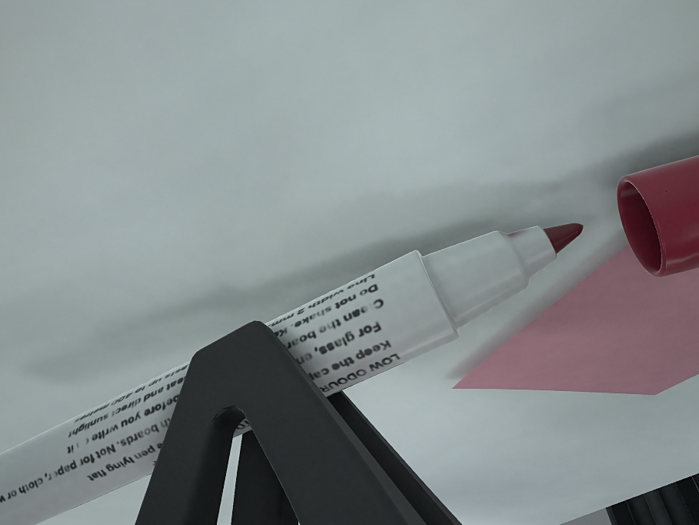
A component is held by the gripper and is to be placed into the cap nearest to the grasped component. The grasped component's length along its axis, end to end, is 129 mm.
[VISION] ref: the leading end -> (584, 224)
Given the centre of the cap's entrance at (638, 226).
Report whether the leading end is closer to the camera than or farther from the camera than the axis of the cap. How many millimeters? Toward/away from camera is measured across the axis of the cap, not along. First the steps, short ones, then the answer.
Leading end at (584, 224), cap at (638, 226)
Gap along the axis ≈ 6.1 mm
Pushed straight in, it lands at (626, 213)
Its miss has a component of 6.9 px farther from the camera
Scale that way ≈ 2.03 px/mm
Offset = 6.9 / 2.03 = 3.4 mm
Answer: Farther, 3.4 mm
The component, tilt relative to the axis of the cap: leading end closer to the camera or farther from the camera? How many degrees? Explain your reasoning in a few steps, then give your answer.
If it were straight, the component would be seen about 79° from end-on
It's seen about 77° from end-on
Its rear end leans 79 - 77 = 2° closer to the camera, so its leading end points farther from the camera
Answer: Farther, 2°
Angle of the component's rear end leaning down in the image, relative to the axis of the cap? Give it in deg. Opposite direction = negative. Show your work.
Leading end at (584, 224)
50 mm back along its center line: (311, 352)
If it were straight, that would be at (298, 303)
The difference has a component of 49.9 px down in the image
At about 5.53 px/mm, that's 49.9 / 5.53 = 9.0 mm
Its rear end leans asin(9.0 / 50) = 10° that way, so its leading end points up in the image
Answer: 10
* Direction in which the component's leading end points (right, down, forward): [0.87, -0.45, -0.21]
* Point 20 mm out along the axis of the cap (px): (500, 263)
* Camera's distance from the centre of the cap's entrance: 8.6 cm
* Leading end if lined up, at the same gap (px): (593, 238)
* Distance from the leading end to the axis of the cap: 4.2 mm
